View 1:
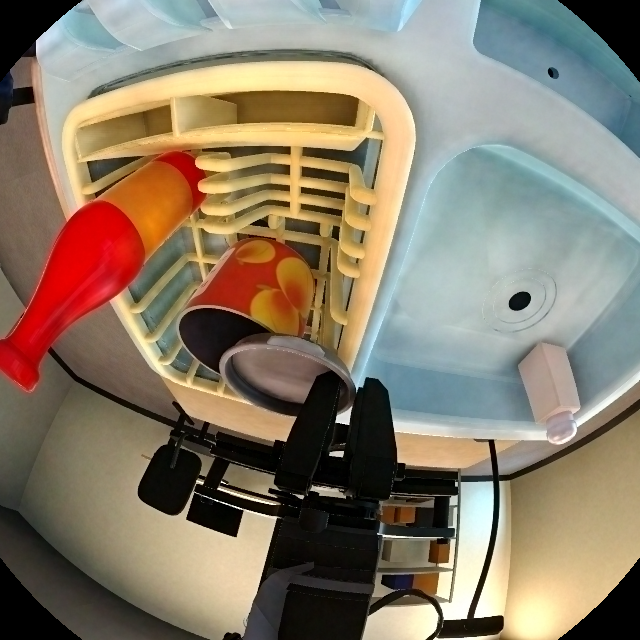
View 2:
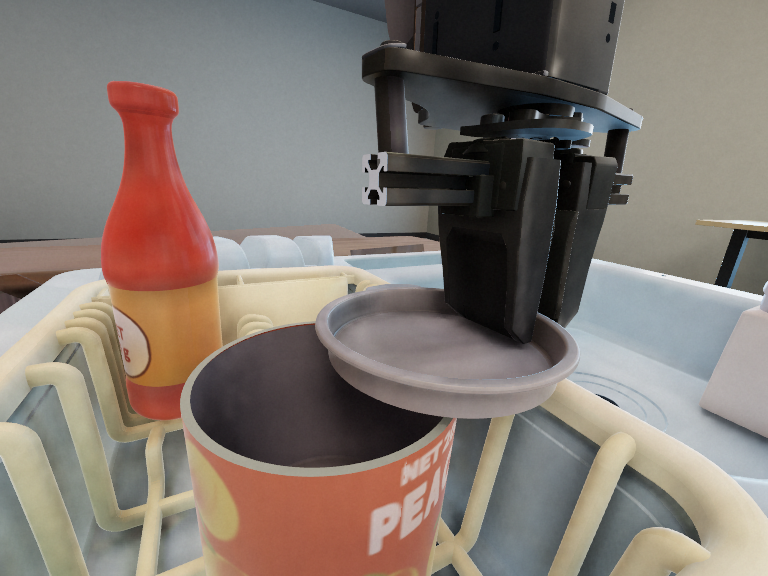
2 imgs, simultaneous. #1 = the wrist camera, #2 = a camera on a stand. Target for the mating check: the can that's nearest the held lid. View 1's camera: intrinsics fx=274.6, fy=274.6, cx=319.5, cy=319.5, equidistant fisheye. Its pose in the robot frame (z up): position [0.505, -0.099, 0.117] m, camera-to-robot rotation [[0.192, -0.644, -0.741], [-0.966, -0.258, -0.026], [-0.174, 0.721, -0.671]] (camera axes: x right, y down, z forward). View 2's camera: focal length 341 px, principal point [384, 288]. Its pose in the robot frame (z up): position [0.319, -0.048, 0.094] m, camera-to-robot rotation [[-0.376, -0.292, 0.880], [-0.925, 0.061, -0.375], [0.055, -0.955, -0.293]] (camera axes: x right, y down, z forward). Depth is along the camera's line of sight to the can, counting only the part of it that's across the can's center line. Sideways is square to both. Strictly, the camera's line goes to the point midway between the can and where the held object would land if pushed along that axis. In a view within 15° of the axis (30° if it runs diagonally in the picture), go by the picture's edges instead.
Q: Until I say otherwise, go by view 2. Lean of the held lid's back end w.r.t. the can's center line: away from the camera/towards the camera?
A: away

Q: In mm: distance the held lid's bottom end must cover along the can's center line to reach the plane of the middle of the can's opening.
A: 2.4 mm

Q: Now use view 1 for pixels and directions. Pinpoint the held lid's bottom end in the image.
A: [289, 373]

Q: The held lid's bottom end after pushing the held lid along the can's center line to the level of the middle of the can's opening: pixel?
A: [290, 369]

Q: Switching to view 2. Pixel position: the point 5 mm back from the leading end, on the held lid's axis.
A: [439, 332]

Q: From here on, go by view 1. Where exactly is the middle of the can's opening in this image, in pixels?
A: [232, 351]

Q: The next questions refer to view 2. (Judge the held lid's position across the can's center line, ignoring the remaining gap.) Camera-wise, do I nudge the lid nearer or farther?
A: nearer

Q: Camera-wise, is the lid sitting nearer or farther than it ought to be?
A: farther

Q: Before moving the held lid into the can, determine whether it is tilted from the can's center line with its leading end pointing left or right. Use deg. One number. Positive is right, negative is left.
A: 0.0

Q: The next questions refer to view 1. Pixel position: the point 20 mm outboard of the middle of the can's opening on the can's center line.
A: [218, 386]

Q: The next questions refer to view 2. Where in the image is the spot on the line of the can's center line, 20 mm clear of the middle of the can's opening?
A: [330, 293]

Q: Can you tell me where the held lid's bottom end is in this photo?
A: [437, 349]

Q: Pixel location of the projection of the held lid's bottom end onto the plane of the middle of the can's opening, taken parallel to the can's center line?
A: [436, 357]

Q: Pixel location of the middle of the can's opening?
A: [329, 371]

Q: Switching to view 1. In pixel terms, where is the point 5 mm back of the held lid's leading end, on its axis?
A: [287, 382]

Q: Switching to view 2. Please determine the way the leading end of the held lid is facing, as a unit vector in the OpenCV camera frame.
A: [-0.06, 0.96, 0.27]
